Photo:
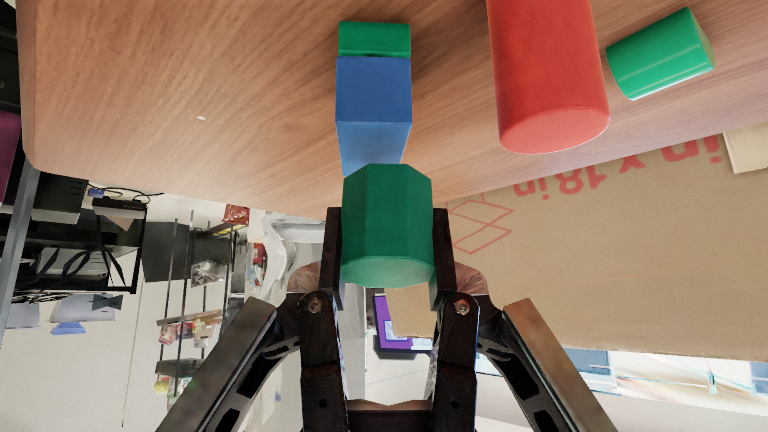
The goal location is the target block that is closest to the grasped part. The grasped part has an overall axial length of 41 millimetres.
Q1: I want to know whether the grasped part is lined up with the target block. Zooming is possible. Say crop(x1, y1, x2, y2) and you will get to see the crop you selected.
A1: crop(240, 40, 500, 300)
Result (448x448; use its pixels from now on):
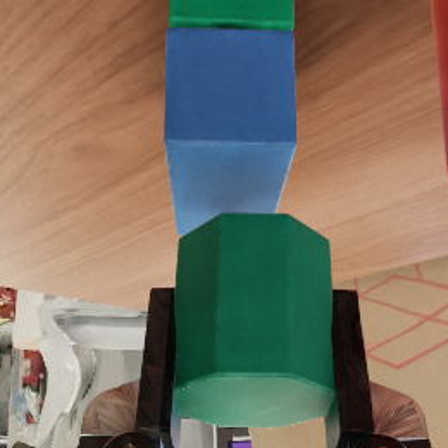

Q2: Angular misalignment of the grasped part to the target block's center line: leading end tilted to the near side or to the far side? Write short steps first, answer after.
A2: If it were straight, the grasped part would be seen about 72° from end-on
It's seen about 58° from end-on
Its tail end leans 72 - 58 = 14° to the near side, so its leading end points to the far side
Answer: far side
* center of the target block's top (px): [226, 198]
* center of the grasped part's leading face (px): [253, 254]
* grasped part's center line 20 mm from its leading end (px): [253, 324]
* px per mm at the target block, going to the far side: 1.5
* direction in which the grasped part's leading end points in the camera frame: [0.00, -0.89, 0.46]

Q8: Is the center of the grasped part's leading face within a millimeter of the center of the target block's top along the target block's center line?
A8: no
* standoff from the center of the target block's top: 15.4 mm
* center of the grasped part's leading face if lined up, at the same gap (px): [227, 254]
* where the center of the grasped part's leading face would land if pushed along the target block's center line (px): [252, 199]
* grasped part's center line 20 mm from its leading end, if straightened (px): [254, 330]
